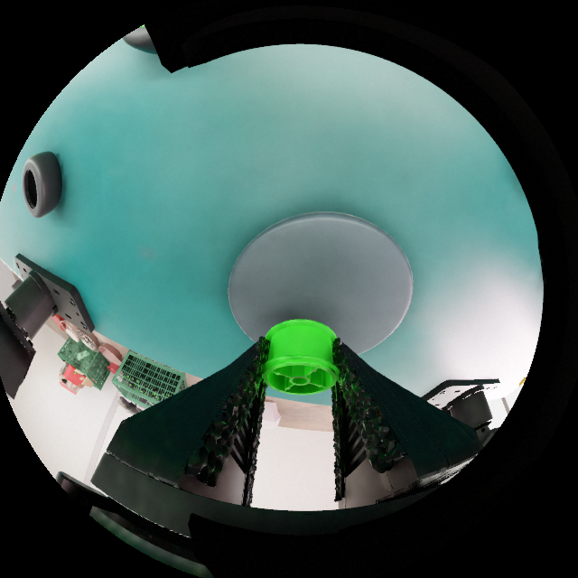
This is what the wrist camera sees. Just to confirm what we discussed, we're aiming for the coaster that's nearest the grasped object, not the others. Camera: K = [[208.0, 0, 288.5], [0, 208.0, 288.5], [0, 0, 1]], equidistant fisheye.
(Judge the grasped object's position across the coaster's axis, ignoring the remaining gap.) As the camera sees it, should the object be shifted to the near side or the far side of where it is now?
the near side
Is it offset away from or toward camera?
Away
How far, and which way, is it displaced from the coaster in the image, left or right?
11.4 mm left
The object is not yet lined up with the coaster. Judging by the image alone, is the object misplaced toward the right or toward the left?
Toward the left
